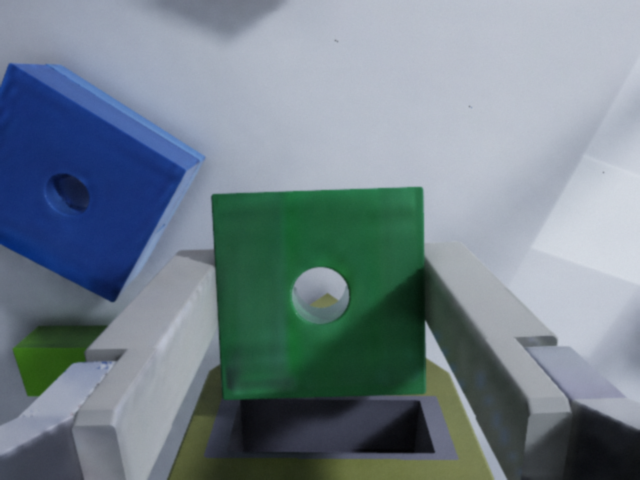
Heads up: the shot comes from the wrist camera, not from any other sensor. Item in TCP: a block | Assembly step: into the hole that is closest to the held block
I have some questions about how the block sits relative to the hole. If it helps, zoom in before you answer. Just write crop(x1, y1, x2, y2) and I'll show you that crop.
crop(150, 60, 530, 440)
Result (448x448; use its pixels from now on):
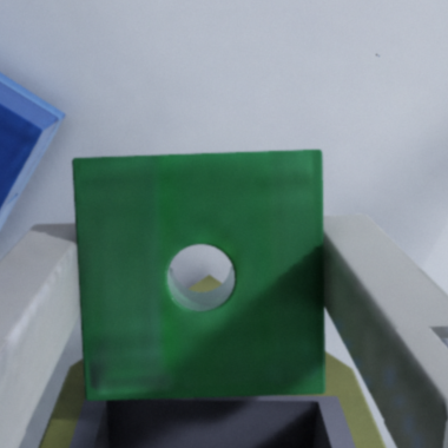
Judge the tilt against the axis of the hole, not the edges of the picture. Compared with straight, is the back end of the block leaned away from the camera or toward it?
Away from the camera
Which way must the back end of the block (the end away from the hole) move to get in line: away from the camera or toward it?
Toward it
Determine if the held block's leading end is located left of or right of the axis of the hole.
left
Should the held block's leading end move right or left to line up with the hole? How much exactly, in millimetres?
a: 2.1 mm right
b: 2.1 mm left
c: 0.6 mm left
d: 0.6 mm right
a
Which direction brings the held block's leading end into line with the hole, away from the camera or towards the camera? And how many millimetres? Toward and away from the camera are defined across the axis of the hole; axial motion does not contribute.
4.4 mm towards
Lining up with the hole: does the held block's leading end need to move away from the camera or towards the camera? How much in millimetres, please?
4.4 mm towards
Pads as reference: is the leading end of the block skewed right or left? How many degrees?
0°
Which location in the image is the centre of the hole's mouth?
[212, 429]
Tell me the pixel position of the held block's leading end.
[205, 380]
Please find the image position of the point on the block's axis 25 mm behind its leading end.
[201, 288]
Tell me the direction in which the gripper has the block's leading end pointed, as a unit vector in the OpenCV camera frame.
[0.03, 1.00, 0.08]
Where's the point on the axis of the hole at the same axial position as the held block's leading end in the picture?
[213, 392]
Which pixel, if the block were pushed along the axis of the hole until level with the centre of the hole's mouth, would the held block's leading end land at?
[204, 416]
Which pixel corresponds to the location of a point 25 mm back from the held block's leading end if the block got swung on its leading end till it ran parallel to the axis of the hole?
[205, 299]
